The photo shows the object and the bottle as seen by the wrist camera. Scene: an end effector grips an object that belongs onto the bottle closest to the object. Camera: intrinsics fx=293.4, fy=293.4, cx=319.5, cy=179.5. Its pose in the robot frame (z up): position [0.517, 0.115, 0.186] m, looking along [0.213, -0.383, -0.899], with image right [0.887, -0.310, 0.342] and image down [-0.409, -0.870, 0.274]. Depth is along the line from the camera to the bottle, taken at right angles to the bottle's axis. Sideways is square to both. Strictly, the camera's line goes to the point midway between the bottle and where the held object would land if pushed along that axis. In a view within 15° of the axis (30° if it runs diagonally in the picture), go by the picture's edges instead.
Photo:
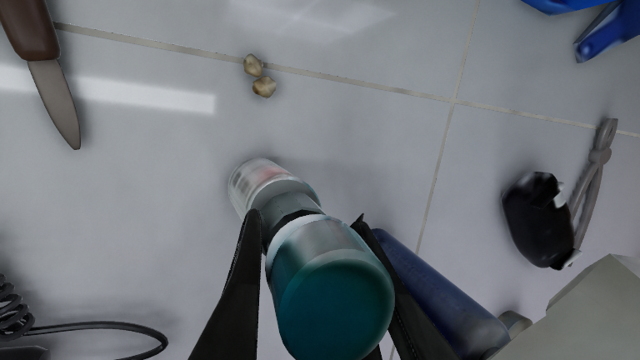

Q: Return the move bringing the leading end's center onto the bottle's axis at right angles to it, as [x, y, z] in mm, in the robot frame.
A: [1.0, 0.7, 0.0]
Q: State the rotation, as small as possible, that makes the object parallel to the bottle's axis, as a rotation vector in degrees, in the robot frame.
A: [1, 7, 0]
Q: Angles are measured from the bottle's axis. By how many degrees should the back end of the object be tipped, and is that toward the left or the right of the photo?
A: 7.0°, toward the right.
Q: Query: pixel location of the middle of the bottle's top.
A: (301, 241)
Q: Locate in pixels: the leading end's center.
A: (315, 270)
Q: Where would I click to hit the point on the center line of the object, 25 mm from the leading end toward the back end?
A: (334, 324)
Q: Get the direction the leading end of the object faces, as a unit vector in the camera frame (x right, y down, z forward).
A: [-0.22, -0.30, 0.93]
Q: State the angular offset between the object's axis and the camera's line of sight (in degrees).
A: 36.9 degrees
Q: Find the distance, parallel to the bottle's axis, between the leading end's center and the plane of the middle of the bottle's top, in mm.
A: 19 mm
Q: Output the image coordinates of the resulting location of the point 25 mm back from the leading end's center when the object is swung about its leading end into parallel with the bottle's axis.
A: (345, 320)
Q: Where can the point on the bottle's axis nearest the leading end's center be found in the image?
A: (317, 267)
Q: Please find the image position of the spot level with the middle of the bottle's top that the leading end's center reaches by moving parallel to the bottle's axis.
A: (299, 244)
